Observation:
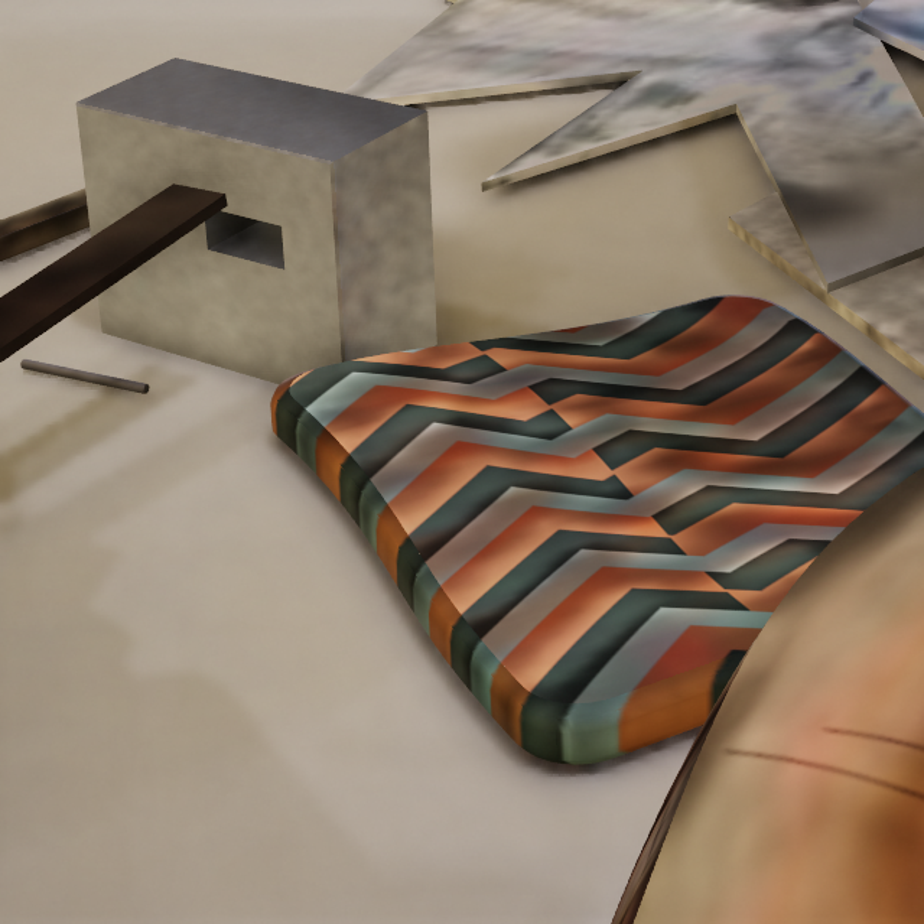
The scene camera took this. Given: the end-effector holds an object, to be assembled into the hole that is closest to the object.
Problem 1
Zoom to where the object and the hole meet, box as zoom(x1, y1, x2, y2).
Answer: zoom(80, 0, 410, 330)
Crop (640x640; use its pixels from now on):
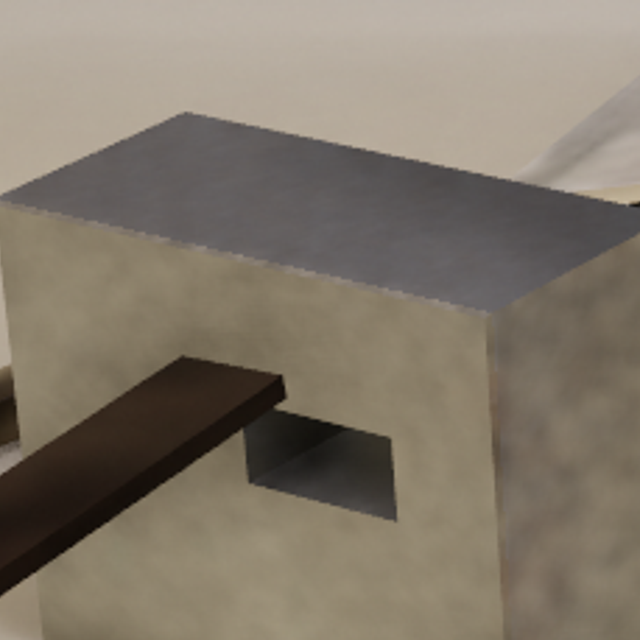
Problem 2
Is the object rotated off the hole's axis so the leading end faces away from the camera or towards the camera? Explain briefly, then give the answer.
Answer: Leading end at (236, 375)
20 mm back along its center line: (76, 484)
If it were straight, that would be at (74, 459)
The difference has a component of 11.7 px away from the camera
At about 8.45 px/mm, that's 11.7 / 8.45 = 1.4 mm
Its back end leans asin(1.4 / 20) = 4° that way, so its leading end points towards the camera
So: towards
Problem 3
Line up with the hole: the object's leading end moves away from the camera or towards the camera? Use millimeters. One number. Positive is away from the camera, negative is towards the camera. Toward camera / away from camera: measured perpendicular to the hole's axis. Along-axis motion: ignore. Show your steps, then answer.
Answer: Leading end at (236, 375), hole at (318, 460)
Gap along the axis ≈ 6.8 mm
Pushed straight in, it lands at (288, 347)
Its miss has a component of 27.6 px towards the camera
Scale that way ≈ 8.41 px/mm
Offset = 27.6 / 8.41 = 3.3 mm
So: 3.3
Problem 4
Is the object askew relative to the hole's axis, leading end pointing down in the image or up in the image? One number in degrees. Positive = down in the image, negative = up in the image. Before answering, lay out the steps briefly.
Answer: Leading end at (236, 375)
20 mm back along its center line: (76, 484)
If it were straight, that would be at (74, 459)
The difference has a component of 22.9 px down in the image
At about 12.78 px/mm, that's 22.9 / 12.78 = 1.8 mm
Its back end leans asin(1.8 / 20) = 5° that way, so its leading end points up in the image
So: -5
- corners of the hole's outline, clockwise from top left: (240, 400), (391, 437), (397, 522), (248, 483)
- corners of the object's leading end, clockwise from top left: (186, 352), (282, 375), (287, 398), (190, 375)
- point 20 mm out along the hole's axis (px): (163, 546)
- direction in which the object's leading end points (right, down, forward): [0.56, -0.51, 0.65]
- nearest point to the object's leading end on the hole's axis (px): (267, 489)
